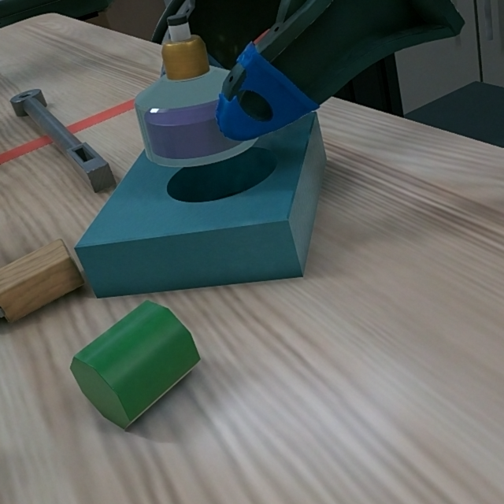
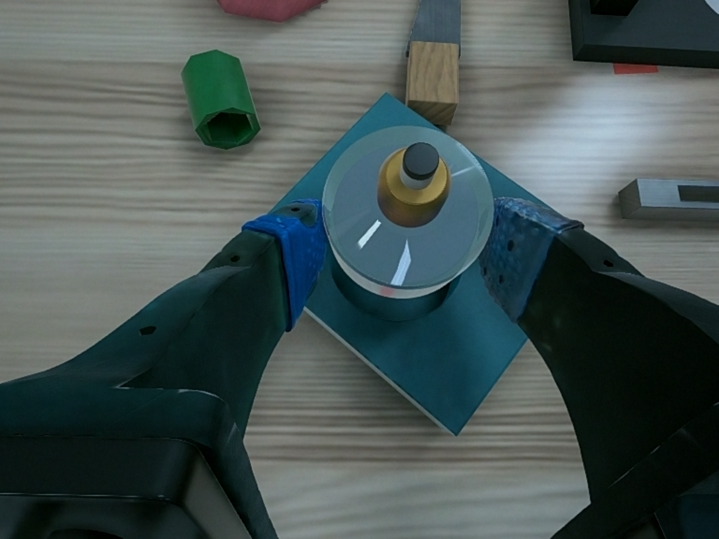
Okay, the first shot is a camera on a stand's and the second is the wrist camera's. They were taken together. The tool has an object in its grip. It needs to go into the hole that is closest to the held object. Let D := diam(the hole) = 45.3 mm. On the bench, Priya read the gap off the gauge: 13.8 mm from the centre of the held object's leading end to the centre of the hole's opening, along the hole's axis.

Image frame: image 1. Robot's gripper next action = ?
Swing the object's rear end 6° left, pivoting on its lower end. Shift the object 3.7 mm right and 0.8 mm to the far side. Then push it straight in.
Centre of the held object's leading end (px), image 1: [203, 144]
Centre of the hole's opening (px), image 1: [221, 173]
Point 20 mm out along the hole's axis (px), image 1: [207, 126]
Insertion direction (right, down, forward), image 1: [0.25, 0.83, 0.51]
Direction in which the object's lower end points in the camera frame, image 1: [0.16, 0.86, 0.48]
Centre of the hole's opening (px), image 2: [395, 253]
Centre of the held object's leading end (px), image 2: [400, 227]
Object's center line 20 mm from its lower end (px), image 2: [407, 205]
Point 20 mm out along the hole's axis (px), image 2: [401, 231]
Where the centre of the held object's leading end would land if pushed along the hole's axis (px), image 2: [397, 242]
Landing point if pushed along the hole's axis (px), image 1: [213, 176]

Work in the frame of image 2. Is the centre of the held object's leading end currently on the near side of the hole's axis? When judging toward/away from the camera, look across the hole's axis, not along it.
No

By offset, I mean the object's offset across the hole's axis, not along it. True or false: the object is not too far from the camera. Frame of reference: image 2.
False
